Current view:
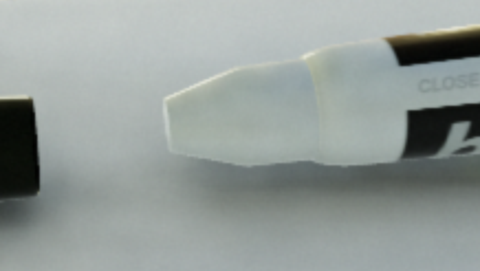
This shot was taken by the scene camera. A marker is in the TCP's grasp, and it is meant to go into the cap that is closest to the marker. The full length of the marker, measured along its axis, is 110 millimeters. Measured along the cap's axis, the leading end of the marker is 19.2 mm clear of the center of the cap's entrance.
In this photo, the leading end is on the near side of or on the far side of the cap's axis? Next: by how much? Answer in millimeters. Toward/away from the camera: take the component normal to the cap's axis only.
Unclear from this view: somewhere between 4 mm to the near side and 21 mm to the far side. I'd look again from closer, or from another side.

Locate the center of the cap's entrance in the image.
[33, 146]

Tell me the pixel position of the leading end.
[167, 125]

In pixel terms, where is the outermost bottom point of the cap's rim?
[37, 195]

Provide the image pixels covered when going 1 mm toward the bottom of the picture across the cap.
6.6

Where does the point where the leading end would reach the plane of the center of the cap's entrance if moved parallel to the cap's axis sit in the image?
[34, 135]

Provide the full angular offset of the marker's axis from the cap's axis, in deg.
3 deg
